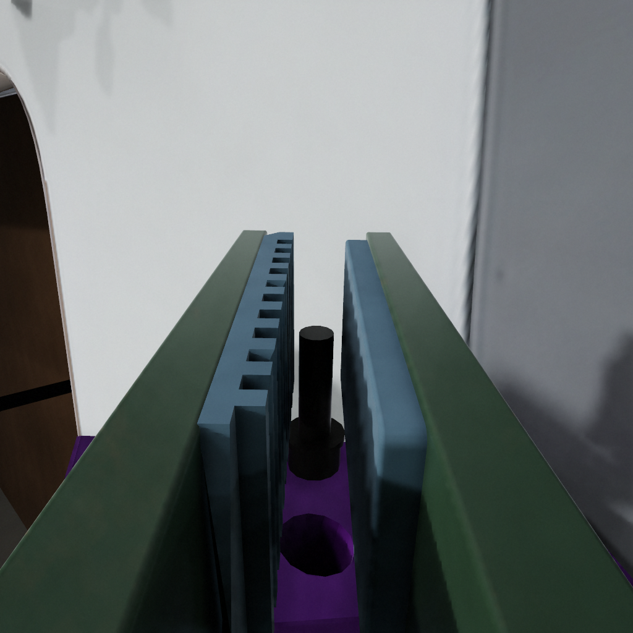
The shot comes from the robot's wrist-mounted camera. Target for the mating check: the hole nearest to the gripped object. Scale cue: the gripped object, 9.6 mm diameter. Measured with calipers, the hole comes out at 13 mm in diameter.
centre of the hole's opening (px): [316, 542]
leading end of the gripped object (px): [313, 463]
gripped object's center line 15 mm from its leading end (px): [315, 381]
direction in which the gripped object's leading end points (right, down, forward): [-0.02, 0.92, 0.40]
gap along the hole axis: 13.8 mm
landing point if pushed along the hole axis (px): [298, 527]
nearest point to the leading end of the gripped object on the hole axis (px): [333, 477]
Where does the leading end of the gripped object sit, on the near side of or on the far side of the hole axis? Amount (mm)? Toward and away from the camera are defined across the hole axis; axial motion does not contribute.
2.2 mm to the far side
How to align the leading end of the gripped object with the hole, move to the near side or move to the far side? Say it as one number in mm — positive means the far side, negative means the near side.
-2.2
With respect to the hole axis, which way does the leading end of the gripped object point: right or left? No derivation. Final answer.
right
